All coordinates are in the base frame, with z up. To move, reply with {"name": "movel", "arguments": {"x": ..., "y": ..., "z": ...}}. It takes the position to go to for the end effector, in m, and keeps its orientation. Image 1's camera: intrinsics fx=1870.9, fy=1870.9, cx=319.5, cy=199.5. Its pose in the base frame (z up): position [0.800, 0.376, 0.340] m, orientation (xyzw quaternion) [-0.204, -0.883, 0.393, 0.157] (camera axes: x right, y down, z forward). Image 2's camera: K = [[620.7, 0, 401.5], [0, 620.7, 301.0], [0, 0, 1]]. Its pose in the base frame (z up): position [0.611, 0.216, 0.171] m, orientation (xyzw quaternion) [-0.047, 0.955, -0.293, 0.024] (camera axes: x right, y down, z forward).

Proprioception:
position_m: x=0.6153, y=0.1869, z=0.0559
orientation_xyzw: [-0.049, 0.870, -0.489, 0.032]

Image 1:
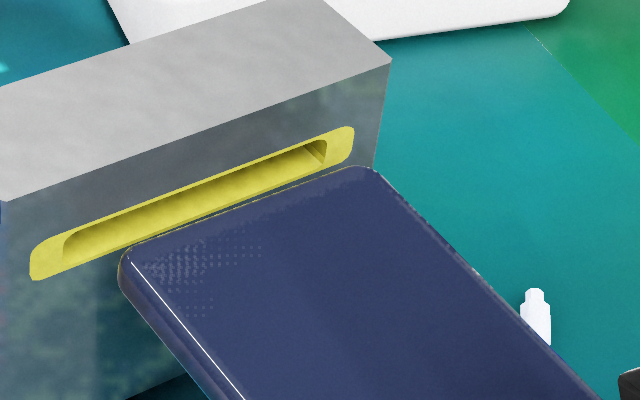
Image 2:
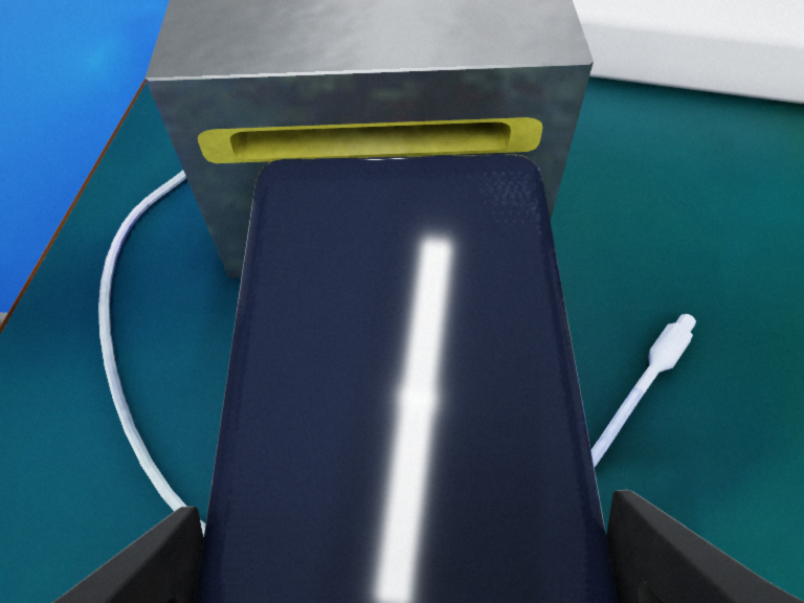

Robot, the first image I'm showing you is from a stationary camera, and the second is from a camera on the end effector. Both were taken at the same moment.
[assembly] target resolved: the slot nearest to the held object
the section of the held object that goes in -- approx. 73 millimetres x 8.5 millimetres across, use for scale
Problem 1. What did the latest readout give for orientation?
[-0.049, 0.870, -0.489, 0.032]
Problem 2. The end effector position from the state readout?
x=0.6153, y=0.1869, z=0.0559
